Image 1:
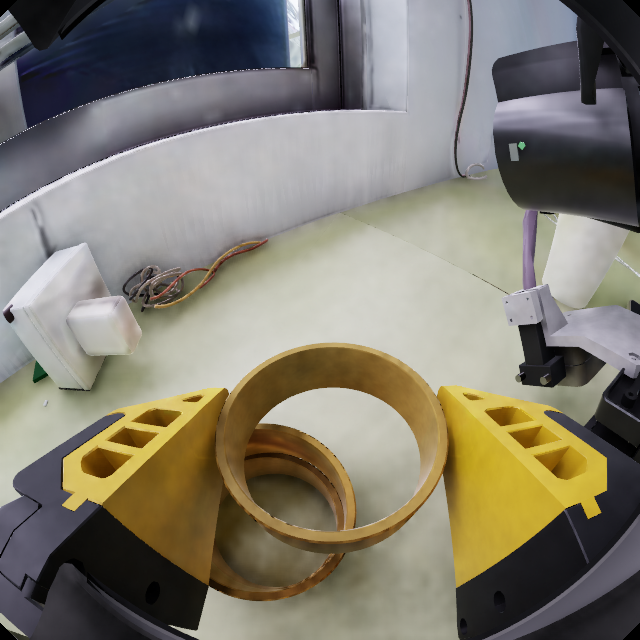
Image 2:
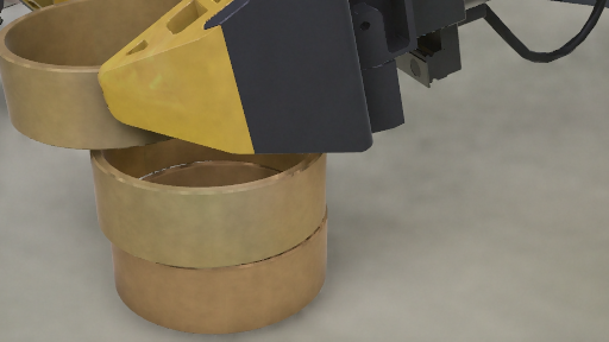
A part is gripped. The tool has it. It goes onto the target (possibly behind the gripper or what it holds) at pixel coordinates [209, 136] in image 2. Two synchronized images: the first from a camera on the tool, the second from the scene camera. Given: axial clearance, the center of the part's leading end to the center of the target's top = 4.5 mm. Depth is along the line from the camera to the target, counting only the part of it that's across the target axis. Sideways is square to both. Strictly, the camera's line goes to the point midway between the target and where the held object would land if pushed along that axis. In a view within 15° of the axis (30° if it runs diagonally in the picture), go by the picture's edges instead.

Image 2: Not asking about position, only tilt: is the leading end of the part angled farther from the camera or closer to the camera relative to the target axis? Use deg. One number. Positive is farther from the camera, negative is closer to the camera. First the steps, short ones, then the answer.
If it were straight, the part would be seen about 68° from end-on
It's seen about 67° from end-on
Its back end leans 68 - 67 = 1° closer to the camera, so its leading end points farther from the camera
Answer: 1
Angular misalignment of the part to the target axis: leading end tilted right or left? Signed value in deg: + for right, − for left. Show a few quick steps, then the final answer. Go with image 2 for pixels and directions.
Leading end at (125, 99)
20 mm back along its center line: (116, 37)
If it were straight, that would be at (120, 36)
The difference has a component of 3.2 px left
At about 3.45 px/mm, that's 3.2 / 3.45 = 0.9 mm
Its back end leans asin(0.9 / 20) = 3° that way, so its leading end points right
Answer: 3
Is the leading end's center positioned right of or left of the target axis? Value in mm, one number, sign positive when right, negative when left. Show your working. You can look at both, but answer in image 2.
Leading end at (125, 99), target at (209, 136)
Gap along the axis ≈ 4.5 mm
Pushed straight on, it lands at (127, 113)
Its miss has a component of 80.5 px left
Scale that way ≈ 3.37 px/mm
Offset = 80.5 / 3.37 = 23.9 mm
Answer: -23.9
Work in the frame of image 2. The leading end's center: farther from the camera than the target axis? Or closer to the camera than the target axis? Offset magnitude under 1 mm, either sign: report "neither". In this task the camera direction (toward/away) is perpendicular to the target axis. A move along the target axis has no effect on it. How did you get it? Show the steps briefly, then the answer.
Image 2: leading end at (125, 99), target at (209, 136)
Image 1: leading end at (332, 457), target at (255, 505)
Let g be the gap along the axis, d the offset away from image 2's camera, and s the offset to the right in image 2
s ≈ -23.9 mm
In image 2 it looks 12.3 mm out along the axis: 0.91 g + 0.42 d + 0.02 s = 12.3
In image 1 it looks -6.6 mm out along the axis: 0.31 g - 0.86 d - 0.41 s = -6.6
Solving: g = 4.5 mm, d = 20.7 mm
Answer: farther
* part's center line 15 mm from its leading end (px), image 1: (331, 437)
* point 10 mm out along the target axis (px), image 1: (248, 499)
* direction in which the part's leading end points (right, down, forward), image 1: [0.04, 0.77, 0.64]
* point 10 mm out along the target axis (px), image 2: (208, 104)
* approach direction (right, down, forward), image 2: [-0.01, 0.89, 0.46]
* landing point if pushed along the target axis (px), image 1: (332, 461)
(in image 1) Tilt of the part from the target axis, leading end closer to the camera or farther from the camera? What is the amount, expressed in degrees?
3 deg closer
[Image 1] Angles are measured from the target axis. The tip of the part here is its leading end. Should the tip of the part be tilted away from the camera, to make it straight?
Yes
